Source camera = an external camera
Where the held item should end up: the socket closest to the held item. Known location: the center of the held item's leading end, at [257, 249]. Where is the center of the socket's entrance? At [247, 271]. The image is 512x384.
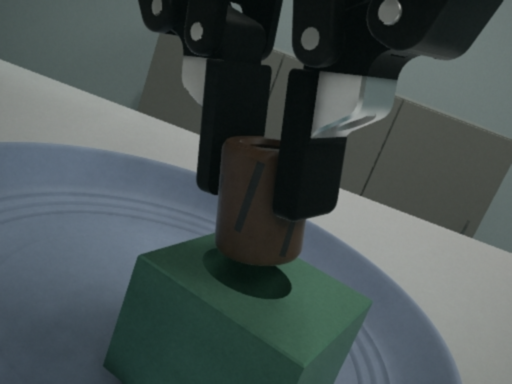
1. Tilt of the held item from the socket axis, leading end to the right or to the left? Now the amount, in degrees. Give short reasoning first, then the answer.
Leading end at [257, 249]
30 mm back along its center line: [268, 149]
If it were straight, that would be at [294, 155]
The difference has a component of 27.1 px to the left
At about 3.61 px/mm, that's 27.1 / 3.61 = 7.5 mm
Its top leans asin(7.5 / 30) = 14° that way, so its leading end points to the right
Answer: right, 14°
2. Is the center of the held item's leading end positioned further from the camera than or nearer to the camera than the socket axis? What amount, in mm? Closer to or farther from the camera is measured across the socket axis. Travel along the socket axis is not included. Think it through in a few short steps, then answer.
Leading end at [257, 249], socket at [247, 271]
Gap along the axis ≈ 7.0 mm
Pushed straight in, it lands at [249, 270]
Its miss has a component of 2.2 px further from the camera
Scale that way ≈ 1.45 px/mm
Offset = 2.2 / 1.45 = 1.5 mm
Answer: further, 1.5 mm
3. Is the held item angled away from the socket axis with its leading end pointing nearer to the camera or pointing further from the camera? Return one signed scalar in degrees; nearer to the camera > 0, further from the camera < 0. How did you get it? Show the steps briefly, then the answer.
If it were straight, the held item would be seen about 68° from end-on
It's seen about 69° from end-on
Its top leans 69 - 68 = 1° further from the camera, so its leading end points nearer to the camera
Answer: 1
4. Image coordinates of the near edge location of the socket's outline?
[239, 292]
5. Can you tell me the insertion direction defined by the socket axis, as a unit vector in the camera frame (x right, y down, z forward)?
[-0.34, 0.90, 0.28]
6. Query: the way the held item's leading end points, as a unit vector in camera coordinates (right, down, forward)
[-0.10, 0.96, 0.25]
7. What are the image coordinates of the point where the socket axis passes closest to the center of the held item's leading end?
[255, 251]
